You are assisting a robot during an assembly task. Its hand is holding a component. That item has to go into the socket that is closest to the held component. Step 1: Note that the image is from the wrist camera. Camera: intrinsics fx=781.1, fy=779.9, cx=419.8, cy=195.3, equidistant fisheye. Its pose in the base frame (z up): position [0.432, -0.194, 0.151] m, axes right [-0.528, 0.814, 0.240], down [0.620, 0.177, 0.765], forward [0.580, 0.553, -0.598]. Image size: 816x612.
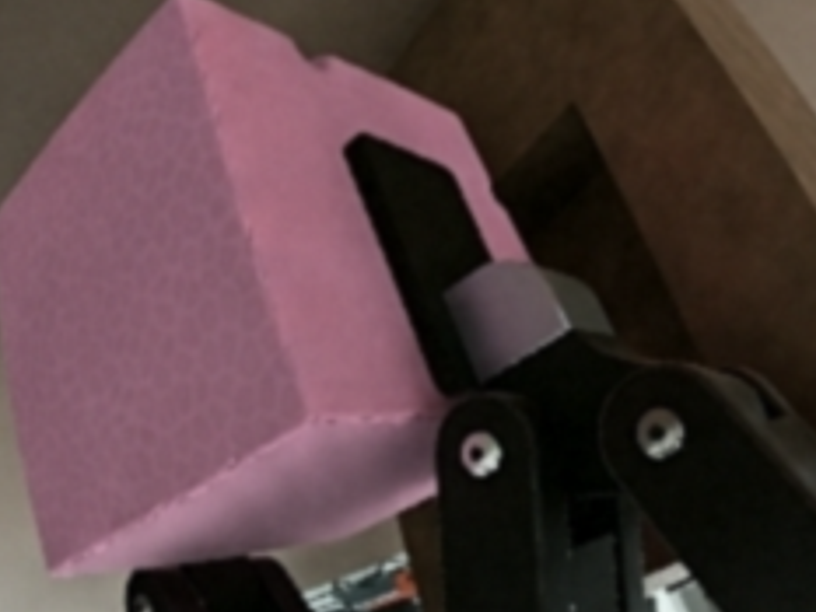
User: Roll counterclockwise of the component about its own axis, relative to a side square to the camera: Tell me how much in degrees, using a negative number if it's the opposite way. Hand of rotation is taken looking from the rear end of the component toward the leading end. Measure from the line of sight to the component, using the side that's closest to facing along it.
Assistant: 32

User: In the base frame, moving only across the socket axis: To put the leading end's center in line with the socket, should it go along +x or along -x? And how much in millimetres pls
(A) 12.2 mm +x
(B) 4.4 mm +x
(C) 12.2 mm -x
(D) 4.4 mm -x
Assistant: C

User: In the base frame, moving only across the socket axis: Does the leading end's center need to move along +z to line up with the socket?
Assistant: yes

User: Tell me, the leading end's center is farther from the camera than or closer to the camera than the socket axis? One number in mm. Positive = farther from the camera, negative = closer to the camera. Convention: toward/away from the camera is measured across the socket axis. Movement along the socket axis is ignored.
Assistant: 11.8

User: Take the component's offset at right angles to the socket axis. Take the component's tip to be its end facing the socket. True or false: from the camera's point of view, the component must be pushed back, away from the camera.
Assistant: False

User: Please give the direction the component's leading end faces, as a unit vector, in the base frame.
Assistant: [0.27, 0.94, -0.20]

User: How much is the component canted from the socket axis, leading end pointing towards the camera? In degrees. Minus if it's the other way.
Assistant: -19

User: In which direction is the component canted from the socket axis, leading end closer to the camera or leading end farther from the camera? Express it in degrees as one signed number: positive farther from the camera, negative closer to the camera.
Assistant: 19

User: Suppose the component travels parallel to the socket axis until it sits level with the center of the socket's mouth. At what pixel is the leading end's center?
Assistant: [485, 341]

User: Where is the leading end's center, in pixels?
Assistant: [399, 333]

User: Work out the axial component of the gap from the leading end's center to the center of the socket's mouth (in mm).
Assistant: 20.6 mm

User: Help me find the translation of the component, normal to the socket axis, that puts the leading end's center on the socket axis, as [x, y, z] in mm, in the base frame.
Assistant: [-12.2, 0.0, 3.1]

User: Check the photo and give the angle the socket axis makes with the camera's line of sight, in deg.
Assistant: 47 deg

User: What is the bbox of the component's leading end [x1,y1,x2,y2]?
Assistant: [253, 111, 607, 538]

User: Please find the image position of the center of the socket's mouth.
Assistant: [528, 322]

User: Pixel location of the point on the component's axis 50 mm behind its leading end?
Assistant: [178, 314]

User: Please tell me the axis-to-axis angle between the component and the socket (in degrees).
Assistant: 19 deg
